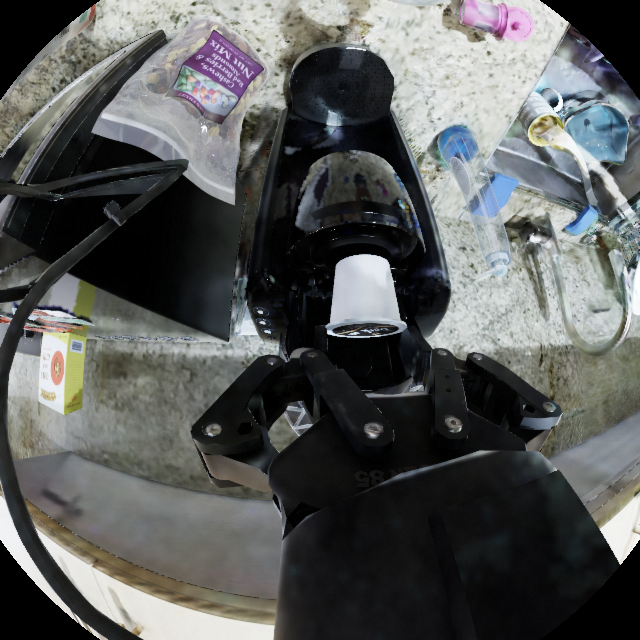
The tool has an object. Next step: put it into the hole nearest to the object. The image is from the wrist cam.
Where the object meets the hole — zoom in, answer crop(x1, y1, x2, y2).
crop(280, 210, 440, 370)
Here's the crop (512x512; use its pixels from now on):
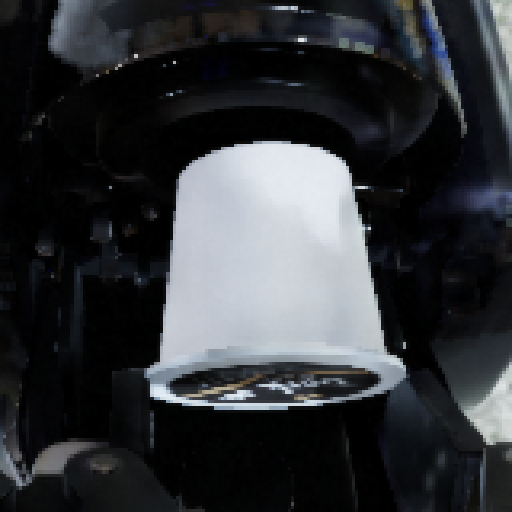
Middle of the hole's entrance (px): [247, 159]
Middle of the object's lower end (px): [264, 181]
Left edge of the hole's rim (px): [138, 166]
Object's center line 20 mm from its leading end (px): [269, 272]
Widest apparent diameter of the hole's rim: 218 px
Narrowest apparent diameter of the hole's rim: 95 px
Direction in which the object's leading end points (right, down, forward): [0.00, -0.97, 0.23]
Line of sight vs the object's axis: 65.5 deg

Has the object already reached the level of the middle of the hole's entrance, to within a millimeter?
No
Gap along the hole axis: 6.5 mm
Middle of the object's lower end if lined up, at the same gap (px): [248, 186]
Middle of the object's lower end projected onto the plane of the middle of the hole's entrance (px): [262, 153]

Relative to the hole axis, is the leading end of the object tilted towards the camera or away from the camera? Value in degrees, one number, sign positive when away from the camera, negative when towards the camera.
0.4
